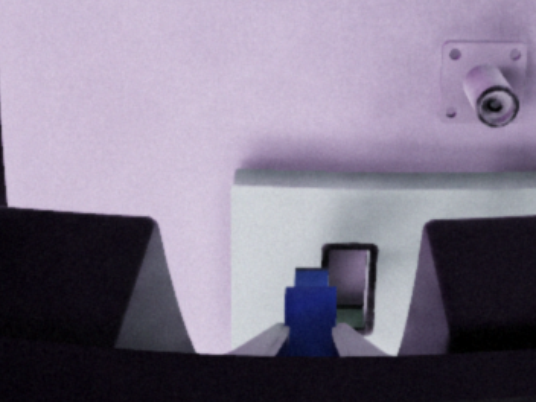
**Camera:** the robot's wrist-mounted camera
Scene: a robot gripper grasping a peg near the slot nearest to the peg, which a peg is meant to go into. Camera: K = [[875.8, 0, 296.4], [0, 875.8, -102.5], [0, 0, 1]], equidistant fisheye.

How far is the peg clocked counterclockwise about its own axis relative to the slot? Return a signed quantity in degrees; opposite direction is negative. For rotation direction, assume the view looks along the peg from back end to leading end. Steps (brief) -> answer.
Across its leading end, its midline runs from (296, 304) to (328, 304)
Matched to the slot, that would run from (296, 304) to (328, 305)
So it's rolled about 2° counterclockwise
Answer: 2
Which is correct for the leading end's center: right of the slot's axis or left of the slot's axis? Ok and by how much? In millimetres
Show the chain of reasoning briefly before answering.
Leading end at (312, 304), slot at (347, 290)
Gap along the axis ≈ 9.7 mm
Pushed straight in, it lands at (312, 280)
Its miss has a component of 34.6 px left
Scale that way ≈ 4.8 px/mm
Offset = 34.6 / 4.8 = 7.2 mm
Answer: left, 7.2 mm
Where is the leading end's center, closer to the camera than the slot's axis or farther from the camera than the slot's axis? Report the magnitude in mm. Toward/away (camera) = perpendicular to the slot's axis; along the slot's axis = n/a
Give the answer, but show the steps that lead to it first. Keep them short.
Leading end at (312, 304), slot at (347, 290)
Gap along the axis ≈ 9.7 mm
Pushed straight in, it lands at (312, 280)
Its miss has a component of 11.2 px closer to the camera
Scale that way ≈ 3.99 px/mm
Offset = 11.2 / 3.99 = 2.8 mm
Answer: closer, 2.8 mm
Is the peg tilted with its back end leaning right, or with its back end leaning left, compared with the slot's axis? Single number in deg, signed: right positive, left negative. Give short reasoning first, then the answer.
Leading end at (312, 304)
10 mm back along its center line: (311, 334)
If it were straight, that would be at (312, 331)
The difference has a component of 0.7 px left
At about 5.32 px/mm, that's 0.7 / 5.32 = 0.1 mm
Its back end leans asin(0.1 / 10) = 1° that way, so its leading end points right
Answer: -1
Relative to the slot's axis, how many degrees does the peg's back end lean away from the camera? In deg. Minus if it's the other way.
4
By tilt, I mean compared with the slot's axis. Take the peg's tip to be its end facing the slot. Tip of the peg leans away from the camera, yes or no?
No
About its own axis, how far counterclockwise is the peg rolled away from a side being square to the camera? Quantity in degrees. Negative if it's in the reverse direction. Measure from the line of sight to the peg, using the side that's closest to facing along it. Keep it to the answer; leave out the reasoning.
2
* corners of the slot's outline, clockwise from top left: (328, 249), (370, 250), (365, 330), (325, 329)
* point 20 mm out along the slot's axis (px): (350, 343)
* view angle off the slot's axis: 31°
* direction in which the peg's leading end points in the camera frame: [0.03, -0.16, 0.99]
